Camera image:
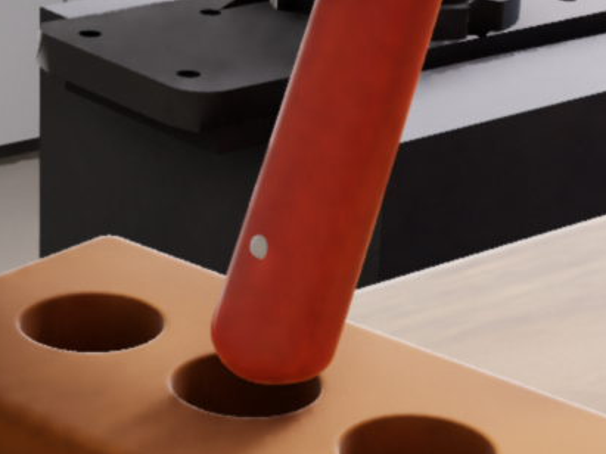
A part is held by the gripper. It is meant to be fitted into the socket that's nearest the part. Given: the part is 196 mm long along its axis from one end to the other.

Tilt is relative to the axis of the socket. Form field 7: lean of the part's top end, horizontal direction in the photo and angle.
Right, 10°

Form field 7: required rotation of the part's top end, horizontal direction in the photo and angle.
Left, 10°

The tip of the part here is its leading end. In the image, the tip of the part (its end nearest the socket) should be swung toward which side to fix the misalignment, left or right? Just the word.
right

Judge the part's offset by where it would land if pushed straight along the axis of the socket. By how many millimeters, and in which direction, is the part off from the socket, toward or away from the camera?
1.5 mm toward the camera

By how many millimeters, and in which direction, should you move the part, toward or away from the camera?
1.5 mm away from the camera

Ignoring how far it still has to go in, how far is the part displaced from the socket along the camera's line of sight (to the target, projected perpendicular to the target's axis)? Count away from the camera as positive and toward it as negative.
-1.5 mm

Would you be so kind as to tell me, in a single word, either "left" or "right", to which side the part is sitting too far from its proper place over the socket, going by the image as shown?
right

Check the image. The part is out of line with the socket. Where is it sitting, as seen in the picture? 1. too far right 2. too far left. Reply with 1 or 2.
1

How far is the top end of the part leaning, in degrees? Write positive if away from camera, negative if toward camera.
+4°
